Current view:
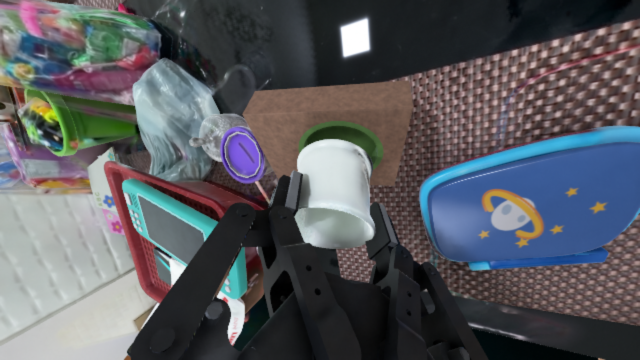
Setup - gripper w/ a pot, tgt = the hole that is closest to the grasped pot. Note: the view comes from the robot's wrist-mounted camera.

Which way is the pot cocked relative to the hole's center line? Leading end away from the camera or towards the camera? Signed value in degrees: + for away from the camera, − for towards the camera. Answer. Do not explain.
4
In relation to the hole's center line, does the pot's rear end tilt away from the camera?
No
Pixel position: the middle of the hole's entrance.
(339, 154)
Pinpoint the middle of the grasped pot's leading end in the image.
(334, 166)
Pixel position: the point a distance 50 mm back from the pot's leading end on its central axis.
(327, 217)
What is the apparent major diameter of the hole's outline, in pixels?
74 px
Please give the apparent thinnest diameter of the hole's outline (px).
49 px
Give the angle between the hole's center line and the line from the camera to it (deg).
48 deg
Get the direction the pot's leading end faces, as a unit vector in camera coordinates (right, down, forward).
[0.14, -0.78, 0.61]
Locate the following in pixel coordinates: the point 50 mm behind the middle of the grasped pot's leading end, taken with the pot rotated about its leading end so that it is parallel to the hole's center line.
(327, 219)
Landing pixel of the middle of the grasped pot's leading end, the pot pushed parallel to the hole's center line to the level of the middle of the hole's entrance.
(336, 153)
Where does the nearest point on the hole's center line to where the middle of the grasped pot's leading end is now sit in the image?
(338, 167)
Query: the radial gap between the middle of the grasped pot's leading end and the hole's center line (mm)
3.3 mm
